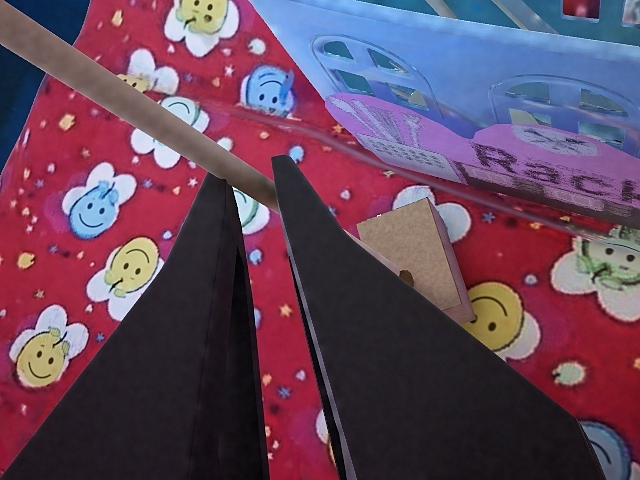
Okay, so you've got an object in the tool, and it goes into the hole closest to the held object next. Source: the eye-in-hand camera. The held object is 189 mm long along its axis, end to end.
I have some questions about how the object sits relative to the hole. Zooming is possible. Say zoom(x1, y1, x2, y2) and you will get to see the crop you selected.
zoom(370, 240, 470, 340)
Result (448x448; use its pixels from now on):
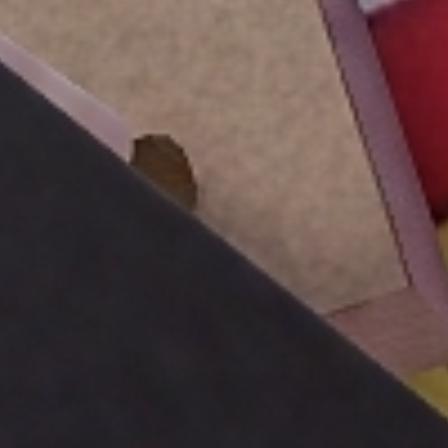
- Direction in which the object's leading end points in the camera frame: [0.35, 0.21, 0.91]
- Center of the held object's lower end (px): (100, 146)
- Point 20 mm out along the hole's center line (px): (70, 125)
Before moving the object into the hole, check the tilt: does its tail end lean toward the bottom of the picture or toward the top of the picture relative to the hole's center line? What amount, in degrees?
Unclear from this view: somewhere between 18 degrees up and 31 degrees down. A closer look or another angle would help.
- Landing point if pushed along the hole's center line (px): (186, 221)
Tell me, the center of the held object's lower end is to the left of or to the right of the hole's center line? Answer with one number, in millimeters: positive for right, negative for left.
3.3
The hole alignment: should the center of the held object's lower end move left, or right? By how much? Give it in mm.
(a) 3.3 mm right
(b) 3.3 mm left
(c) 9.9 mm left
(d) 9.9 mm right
b
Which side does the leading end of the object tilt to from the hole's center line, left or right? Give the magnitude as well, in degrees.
Can't tell exactly from this view: probably between 11 degrees left and 39 degrees right. I'd look again from closer, or from another side.
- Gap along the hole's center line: 24.0 mm
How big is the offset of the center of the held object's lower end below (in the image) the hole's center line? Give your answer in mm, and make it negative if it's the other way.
2.9
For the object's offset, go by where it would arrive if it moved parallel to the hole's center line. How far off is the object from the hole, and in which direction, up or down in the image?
2.9 mm down
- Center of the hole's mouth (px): (143, 188)
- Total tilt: 5 degrees
